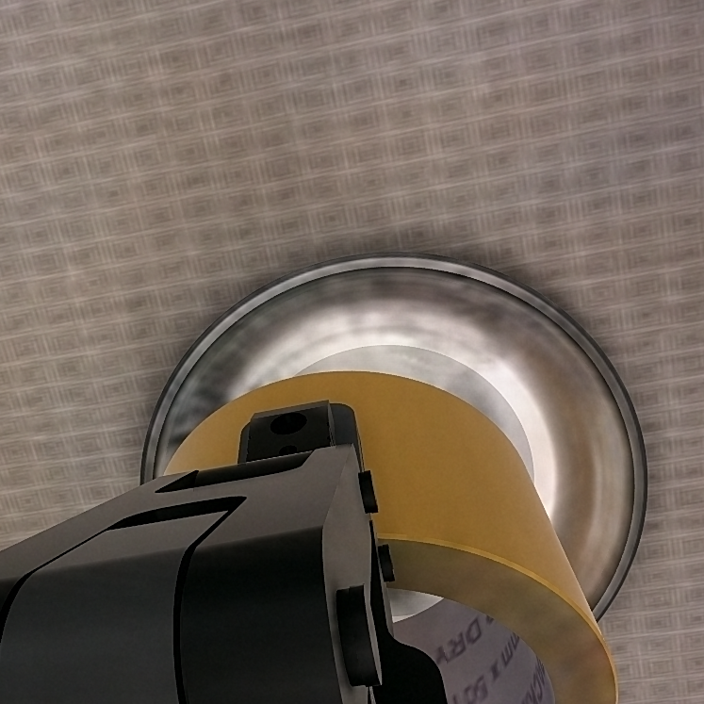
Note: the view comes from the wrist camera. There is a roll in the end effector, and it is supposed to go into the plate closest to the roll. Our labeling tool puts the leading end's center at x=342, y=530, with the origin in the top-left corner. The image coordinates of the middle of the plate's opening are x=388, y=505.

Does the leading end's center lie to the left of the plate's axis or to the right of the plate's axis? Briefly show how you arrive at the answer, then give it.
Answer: Leading end at x=342, y=530, plate at x=388, y=505
Gap along the axis ≈ 13.1 mm
Pushed straight in, it lands at x=341, y=508
Its miss has a component of 47.2 px to the left
Scale that way ≈ 3.63 px/mm
Offset = 47.2 / 3.63 = 13.0 mm
Final answer: Left
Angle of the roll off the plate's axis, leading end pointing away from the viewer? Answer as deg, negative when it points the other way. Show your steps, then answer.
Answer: Leading end at x=342, y=530
10 mm back along its center line: x=345, y=559
If it were straight, that would be at x=344, y=550
The difference has a component of 9.3 px away from the viewer
At about 3.68 px/mm, that's 9.3 / 3.68 = 2.5 mm
Its rear end leans asin(2.5 / 10) = 14° that way, so its leading end points toward the viewer
Final answer: -14
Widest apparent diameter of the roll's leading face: 379 px
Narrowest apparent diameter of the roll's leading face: 286 px
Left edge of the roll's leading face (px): x=160, y=550
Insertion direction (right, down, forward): [0.06, -0.23, 0.97]
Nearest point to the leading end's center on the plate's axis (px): x=393, y=527
